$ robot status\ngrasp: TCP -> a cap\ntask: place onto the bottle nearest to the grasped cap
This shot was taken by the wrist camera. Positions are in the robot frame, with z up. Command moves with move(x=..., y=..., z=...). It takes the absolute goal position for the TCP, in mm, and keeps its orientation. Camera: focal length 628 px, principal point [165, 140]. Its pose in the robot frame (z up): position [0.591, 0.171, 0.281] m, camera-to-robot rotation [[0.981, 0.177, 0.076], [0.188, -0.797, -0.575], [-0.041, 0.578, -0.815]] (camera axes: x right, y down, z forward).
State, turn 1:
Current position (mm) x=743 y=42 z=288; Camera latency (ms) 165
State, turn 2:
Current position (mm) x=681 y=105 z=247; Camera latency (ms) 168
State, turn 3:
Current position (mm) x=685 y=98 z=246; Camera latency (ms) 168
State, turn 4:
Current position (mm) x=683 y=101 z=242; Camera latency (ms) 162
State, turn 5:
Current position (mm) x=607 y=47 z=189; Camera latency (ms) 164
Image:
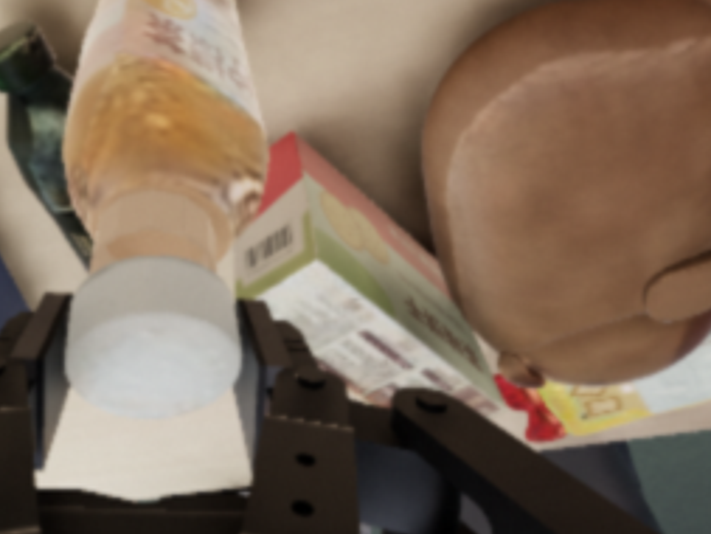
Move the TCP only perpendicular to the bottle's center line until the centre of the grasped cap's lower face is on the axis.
move(x=607, y=43, z=189)
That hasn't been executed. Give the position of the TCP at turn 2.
x=681 y=105 z=247
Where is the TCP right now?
x=607 y=47 z=189
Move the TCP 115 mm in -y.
move(x=607, y=-68, z=189)
